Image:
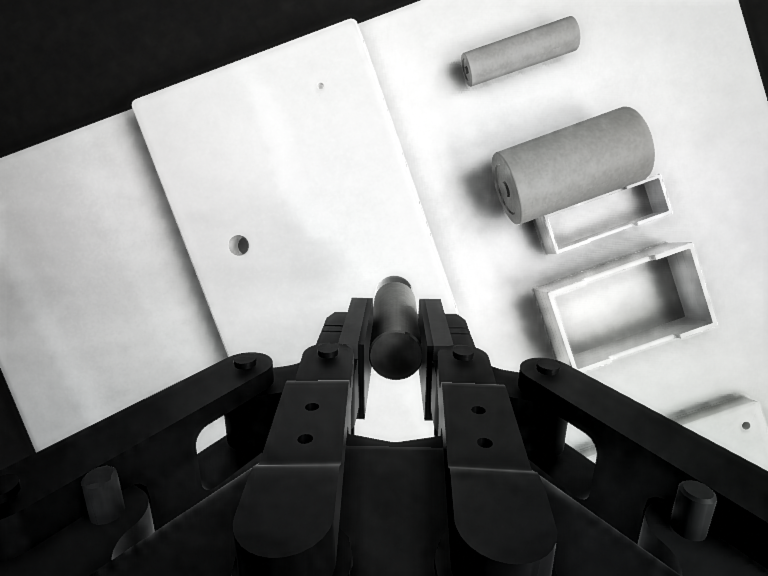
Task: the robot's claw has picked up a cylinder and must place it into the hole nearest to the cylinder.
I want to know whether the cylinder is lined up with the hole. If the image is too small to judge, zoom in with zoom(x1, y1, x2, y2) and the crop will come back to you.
zoom(340, 240, 480, 380)
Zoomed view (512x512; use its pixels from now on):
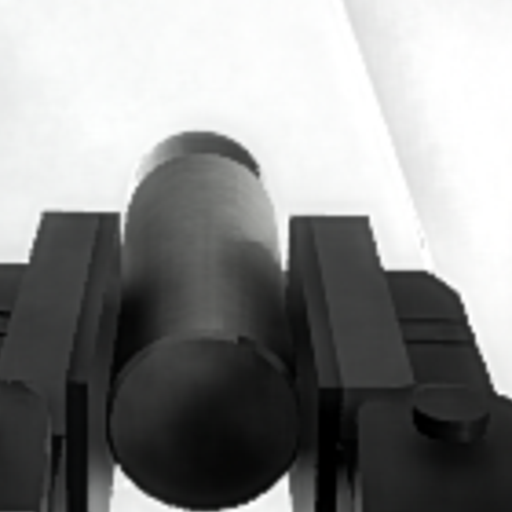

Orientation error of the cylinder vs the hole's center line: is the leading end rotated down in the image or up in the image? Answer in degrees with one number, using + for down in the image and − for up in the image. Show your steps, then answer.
Leading end at [200, 224]
30 mm back along its center line: [203, 332]
If it were straight, that would be at [204, 259]
The difference has a component of 74.5 px down in the image
At about 11.11 px/mm, that's 74.5 / 11.11 = 6.7 mm
Its tail end leans asin(6.7 / 30) = 13° that way, so its leading end points up in the image
So: -13

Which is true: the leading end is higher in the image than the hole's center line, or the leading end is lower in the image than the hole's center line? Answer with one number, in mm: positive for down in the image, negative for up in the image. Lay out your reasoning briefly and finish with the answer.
Leading end at [200, 224], hole at [198, 199]
Gap along the axis ≈ 30.3 mm
Pushed straight in, it lands at [197, 198]
Its miss has a component of 1.2 px up in the image
Scale that way ≈ 8.12 px/mm
Offset = 1.2 / 8.12 = 0.1 mm
So: -0.1
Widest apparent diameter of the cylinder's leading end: 151 px
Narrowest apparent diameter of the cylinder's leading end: 142 px
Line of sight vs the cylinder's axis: 19°
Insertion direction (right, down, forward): [0.01, -0.08, 1.00]
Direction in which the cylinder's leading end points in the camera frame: [0.01, -0.30, 0.95]
